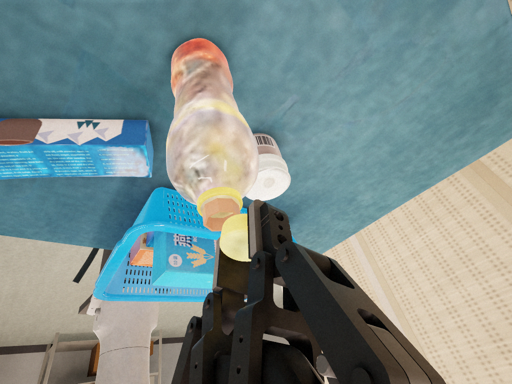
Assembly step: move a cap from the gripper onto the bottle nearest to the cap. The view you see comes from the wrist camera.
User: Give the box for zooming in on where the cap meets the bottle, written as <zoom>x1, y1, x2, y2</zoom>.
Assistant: <zoom>210, 170, 330, 290</zoom>
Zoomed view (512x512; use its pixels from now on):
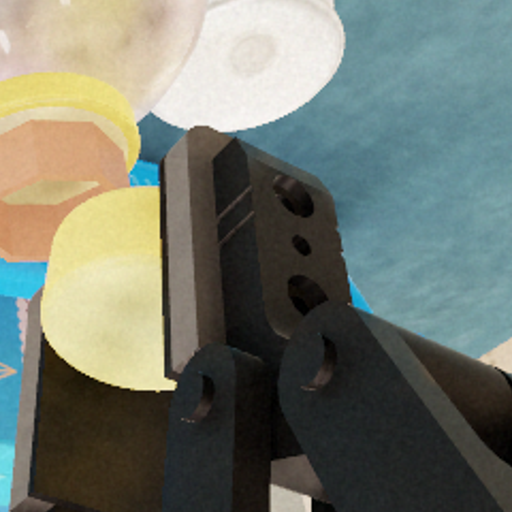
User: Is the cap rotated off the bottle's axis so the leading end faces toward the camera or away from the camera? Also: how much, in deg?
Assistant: Away, 11°
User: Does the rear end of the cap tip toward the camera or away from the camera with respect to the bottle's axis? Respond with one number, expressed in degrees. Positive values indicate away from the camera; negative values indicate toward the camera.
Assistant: -11
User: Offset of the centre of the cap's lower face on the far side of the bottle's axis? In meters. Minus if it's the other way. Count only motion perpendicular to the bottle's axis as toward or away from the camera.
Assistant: 0.000
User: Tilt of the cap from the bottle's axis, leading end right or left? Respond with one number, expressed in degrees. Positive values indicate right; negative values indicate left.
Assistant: 13
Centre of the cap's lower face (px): (155, 253)
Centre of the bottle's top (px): (53, 220)
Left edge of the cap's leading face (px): (54, 254)
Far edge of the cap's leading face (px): (159, 318)
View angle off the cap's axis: 49°
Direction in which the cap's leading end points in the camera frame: [0.04, -0.65, 0.76]
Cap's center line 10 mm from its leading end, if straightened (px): (167, 315)
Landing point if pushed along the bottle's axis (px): (144, 202)
